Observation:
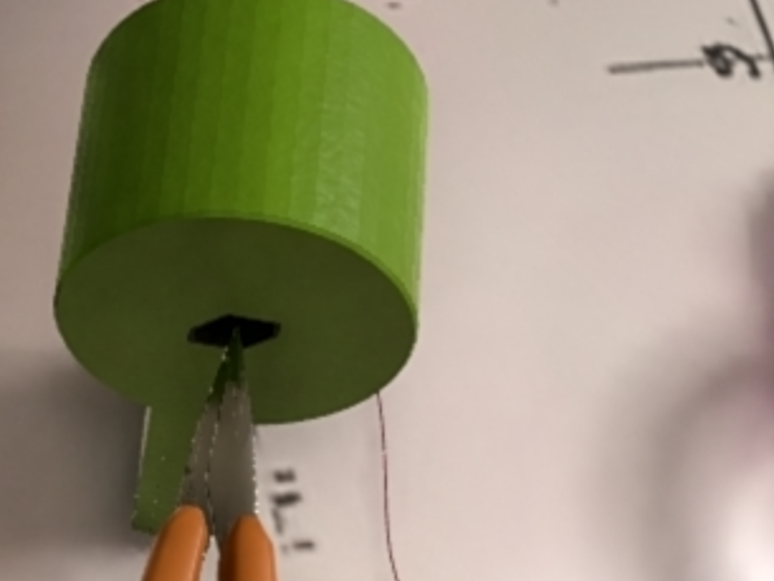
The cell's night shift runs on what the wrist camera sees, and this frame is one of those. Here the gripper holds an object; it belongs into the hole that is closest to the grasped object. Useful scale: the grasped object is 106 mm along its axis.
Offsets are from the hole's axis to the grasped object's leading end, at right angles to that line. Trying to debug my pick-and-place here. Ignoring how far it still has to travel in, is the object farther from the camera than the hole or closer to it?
Closer
